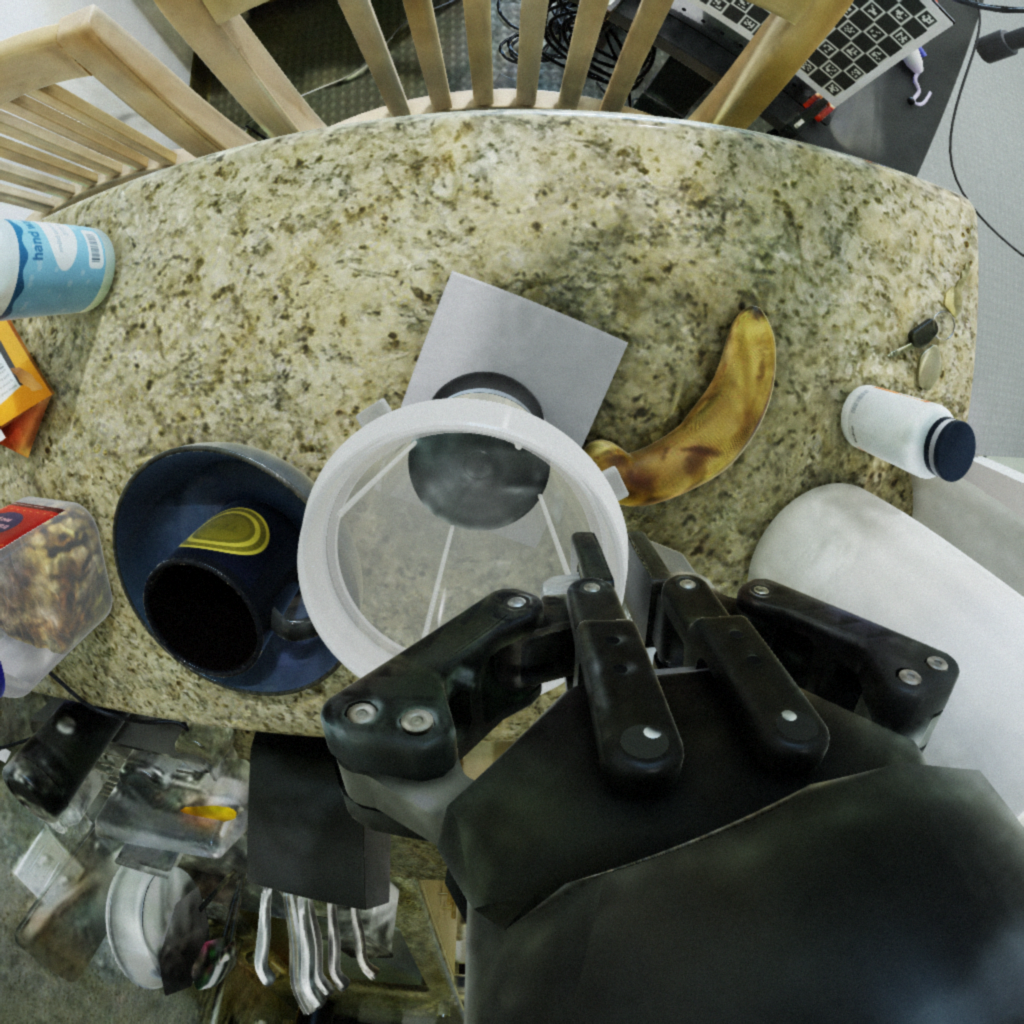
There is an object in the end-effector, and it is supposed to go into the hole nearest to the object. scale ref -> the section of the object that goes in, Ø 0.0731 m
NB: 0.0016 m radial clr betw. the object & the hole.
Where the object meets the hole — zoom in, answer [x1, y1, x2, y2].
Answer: [360, 330, 710, 680]
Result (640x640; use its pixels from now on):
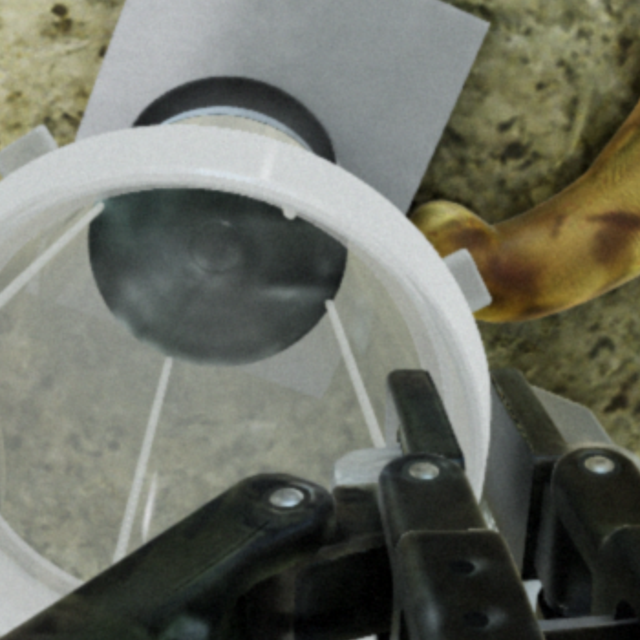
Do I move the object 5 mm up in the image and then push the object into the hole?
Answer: Yes. It's already straight, so go ahead.
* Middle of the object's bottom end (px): (222, 217)
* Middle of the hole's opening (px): (226, 192)
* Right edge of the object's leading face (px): (335, 217)
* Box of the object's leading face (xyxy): [110, 106, 334, 323]
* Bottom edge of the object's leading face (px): (224, 323)
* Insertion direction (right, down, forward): [-0.02, -0.35, 0.94]
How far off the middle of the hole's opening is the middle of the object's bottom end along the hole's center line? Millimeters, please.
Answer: Unclear when looking along the axis: about 0 to 29 mm. A side view would settle it.
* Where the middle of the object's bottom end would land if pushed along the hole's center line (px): (223, 206)
